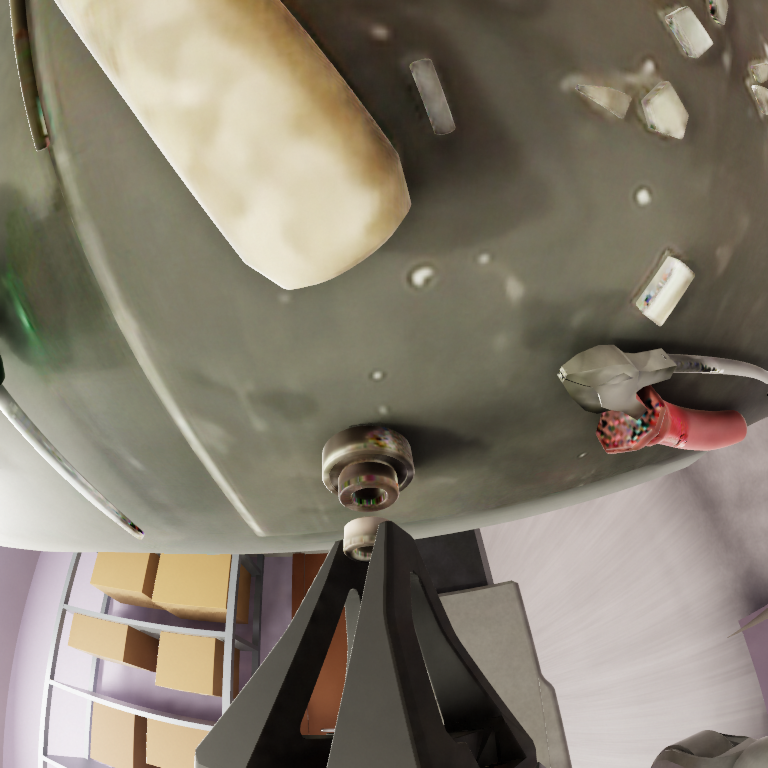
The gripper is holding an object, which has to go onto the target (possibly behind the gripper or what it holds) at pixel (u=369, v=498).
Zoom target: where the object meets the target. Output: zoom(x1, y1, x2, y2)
zoom(310, 460, 430, 580)
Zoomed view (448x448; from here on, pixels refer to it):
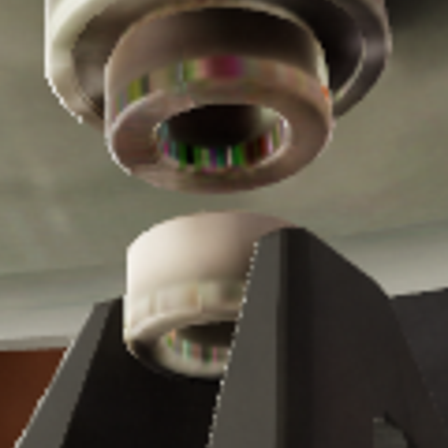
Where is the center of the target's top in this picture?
(221, 144)
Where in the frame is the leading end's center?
(227, 252)
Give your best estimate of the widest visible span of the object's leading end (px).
198 px
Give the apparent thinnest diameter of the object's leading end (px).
90 px
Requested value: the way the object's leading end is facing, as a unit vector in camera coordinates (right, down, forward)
[-0.03, -0.65, 0.76]
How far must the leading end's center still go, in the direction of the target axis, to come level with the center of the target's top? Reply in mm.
9 mm
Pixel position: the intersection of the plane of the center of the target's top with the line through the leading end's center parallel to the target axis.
(219, 161)
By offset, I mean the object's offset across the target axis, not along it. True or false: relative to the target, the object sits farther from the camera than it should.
True
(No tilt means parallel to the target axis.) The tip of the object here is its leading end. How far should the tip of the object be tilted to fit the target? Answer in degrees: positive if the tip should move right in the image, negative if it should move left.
-4°
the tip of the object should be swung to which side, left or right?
left
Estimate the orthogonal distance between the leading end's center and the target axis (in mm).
3 mm
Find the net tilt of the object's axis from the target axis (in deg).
4°
